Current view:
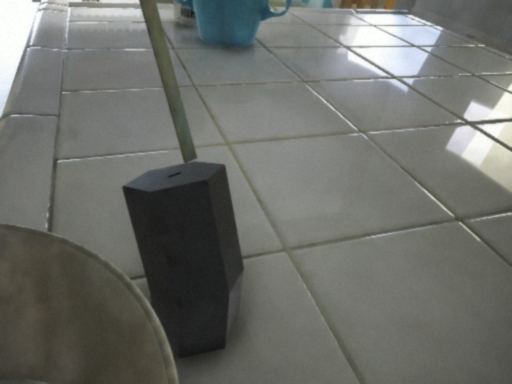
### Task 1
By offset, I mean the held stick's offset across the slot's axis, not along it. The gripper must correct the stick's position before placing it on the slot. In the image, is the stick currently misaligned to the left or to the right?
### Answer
To the right
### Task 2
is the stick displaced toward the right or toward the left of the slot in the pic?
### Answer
toward the right
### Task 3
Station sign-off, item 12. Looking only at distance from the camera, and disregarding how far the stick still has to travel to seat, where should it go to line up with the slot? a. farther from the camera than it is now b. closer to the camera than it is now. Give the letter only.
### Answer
a
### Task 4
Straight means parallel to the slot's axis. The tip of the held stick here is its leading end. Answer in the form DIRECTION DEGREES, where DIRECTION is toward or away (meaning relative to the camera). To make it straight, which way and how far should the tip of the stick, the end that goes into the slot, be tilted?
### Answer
toward 4.0
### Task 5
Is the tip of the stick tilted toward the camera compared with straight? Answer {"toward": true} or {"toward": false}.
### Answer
{"toward": false}
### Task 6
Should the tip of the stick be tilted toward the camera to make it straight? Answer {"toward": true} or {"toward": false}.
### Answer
{"toward": true}
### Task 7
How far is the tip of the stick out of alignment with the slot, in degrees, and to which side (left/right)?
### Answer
3.4 degrees, right
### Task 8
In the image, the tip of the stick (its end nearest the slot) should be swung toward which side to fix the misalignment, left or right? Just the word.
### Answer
left
